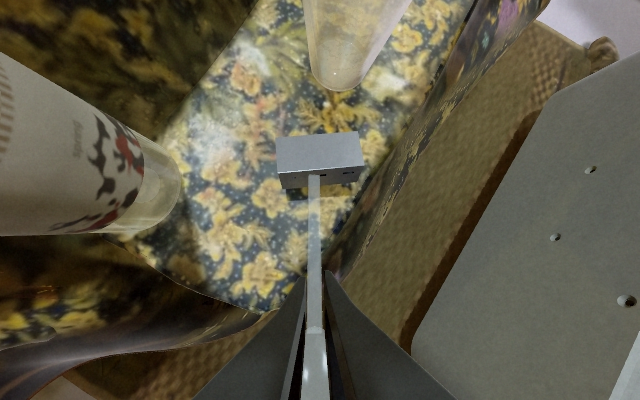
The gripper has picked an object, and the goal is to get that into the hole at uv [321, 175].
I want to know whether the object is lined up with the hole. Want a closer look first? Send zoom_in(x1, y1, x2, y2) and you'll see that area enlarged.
zoom_in(240, 120, 340, 220)
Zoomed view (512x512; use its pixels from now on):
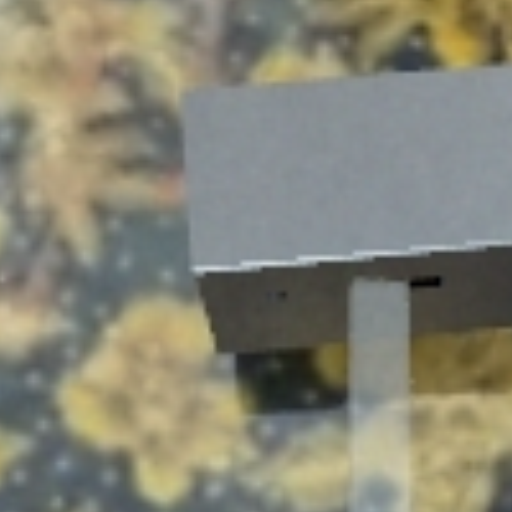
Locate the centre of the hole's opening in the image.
(416,283)
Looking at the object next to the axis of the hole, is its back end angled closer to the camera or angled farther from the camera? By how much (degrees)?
9° closer
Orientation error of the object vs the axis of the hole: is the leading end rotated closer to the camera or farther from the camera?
farther
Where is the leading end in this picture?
(379,282)
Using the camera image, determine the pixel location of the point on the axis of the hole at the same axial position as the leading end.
(419,304)
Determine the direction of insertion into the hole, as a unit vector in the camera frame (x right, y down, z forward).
[-0.12, -0.93, 0.33]
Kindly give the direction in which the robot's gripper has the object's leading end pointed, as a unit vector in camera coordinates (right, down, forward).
[-0.02, -0.88, 0.48]
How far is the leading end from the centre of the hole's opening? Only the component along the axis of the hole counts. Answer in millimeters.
3 mm
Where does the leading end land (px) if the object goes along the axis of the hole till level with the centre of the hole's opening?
(377,261)
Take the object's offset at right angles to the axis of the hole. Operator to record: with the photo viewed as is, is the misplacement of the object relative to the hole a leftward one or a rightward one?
Leftward
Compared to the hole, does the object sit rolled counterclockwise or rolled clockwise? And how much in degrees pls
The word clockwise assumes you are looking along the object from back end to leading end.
Can't tell exactly from this view: somewhere between 42° clockwise and 1° clockwise. I'd look again from closer, or from another side.
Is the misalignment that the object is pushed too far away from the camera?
No
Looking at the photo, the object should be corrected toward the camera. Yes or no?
No
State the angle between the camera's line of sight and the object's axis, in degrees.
55
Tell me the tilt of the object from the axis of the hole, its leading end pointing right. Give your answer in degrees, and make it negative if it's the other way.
5
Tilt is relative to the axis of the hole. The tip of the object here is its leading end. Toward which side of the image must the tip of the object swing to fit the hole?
Left
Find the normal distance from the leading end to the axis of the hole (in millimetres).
9
